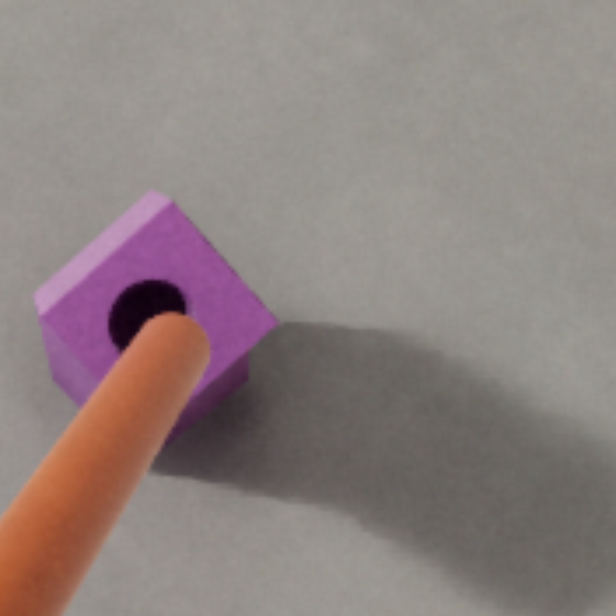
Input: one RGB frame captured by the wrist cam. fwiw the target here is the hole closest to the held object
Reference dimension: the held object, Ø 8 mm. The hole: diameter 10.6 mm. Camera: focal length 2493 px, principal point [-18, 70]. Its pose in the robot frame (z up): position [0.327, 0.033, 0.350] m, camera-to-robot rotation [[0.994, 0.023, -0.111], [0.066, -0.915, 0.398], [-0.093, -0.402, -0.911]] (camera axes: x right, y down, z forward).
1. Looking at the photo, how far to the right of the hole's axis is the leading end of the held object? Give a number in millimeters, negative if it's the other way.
0
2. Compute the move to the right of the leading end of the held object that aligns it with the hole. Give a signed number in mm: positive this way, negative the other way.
0
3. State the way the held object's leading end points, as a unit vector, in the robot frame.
[0.10, 0.50, -0.86]
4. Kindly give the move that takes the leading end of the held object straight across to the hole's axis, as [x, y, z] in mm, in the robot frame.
[0.1, -0.2, -0.1]
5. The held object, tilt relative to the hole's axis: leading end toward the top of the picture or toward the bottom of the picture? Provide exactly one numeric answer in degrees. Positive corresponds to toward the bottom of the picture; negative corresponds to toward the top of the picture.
-7
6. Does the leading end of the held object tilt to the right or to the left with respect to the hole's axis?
right
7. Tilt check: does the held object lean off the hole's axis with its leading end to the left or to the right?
right
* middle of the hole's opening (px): [152, 324]
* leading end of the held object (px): [173, 349]
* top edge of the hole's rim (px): [152, 279]
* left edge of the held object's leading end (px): [136, 347]
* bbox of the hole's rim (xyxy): [108, 279, 197, 369]
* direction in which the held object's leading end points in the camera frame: [0.22, -0.11, 0.97]
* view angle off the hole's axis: 7 degrees
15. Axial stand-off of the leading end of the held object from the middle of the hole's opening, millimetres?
Unclear from nearly end-on: about 15 to 46 mm. A look from the side would settle it.
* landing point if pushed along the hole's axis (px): [151, 322]
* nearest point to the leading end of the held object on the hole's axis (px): [174, 351]
